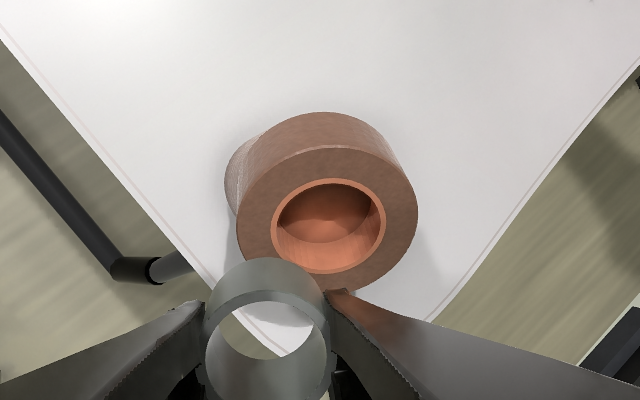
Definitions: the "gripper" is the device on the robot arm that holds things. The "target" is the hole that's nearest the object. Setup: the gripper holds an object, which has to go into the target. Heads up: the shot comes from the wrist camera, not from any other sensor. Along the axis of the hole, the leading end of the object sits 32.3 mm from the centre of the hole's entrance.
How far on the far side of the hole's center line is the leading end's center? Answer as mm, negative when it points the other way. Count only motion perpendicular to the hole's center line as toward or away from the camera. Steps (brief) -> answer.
Leading end at (266, 313), hole at (328, 228)
Gap along the axis ≈ 32.3 mm
Pushed straight in, it lands at (263, 229)
Its miss has a component of 8.5 px nearer to the camera
Scale that way ≈ 2.93 px/mm
Offset = 8.5 / 2.93 = 2.9 mm
=> -2.9

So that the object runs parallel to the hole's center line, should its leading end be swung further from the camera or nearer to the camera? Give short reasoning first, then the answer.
If it were straight, the object would be seen about 44° from end-on
It's seen about 22° from end-on
Its tail end leans 44 - 22 = 22° nearer to the camera, so its leading end points further from the camera
=> Nearer

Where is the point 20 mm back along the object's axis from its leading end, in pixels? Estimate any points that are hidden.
(266, 354)

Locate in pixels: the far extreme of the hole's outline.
(332, 269)

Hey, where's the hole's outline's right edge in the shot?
(380, 221)

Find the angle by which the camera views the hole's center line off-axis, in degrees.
36 deg

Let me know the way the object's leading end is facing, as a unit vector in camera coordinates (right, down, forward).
[-0.10, -0.16, 0.98]

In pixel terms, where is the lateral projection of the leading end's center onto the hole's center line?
(347, 310)

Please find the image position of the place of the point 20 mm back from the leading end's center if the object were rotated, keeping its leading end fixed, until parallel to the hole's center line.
(270, 388)
